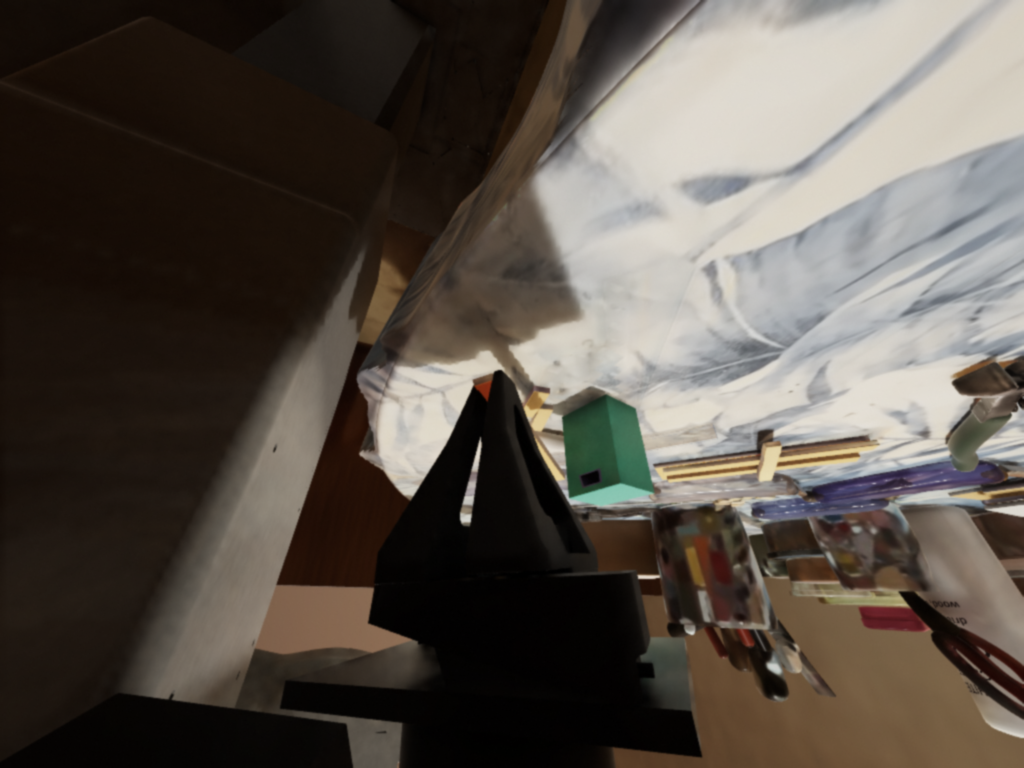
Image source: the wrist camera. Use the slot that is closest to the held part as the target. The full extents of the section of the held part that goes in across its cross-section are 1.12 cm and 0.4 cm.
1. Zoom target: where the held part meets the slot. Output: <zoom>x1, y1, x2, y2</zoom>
<zoom>530, 420, 630, 520</zoom>
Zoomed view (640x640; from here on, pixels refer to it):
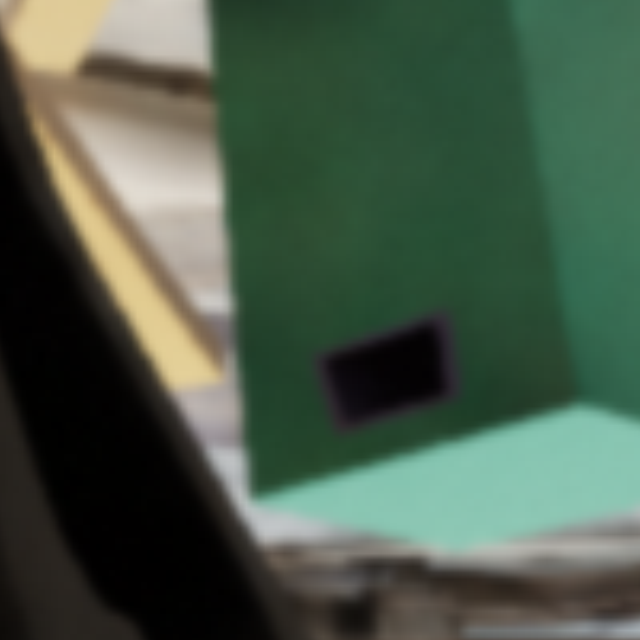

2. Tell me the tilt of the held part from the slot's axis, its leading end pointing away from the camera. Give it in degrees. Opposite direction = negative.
23

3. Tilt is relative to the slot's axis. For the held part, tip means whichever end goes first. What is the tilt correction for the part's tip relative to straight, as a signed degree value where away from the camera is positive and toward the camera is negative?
-23°

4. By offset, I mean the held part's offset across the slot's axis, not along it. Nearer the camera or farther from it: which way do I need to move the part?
Nearer the camera.

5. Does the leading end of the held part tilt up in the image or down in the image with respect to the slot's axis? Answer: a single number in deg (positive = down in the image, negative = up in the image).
19
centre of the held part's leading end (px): [165, 371]
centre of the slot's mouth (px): [383, 375]
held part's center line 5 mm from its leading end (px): [148, 348]
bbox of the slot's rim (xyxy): [324, 323, 445, 421]
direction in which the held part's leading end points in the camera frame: [0.41, 0.61, 0.68]
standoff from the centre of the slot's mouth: 14 mm
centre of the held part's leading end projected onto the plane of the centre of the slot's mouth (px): [273, 399]
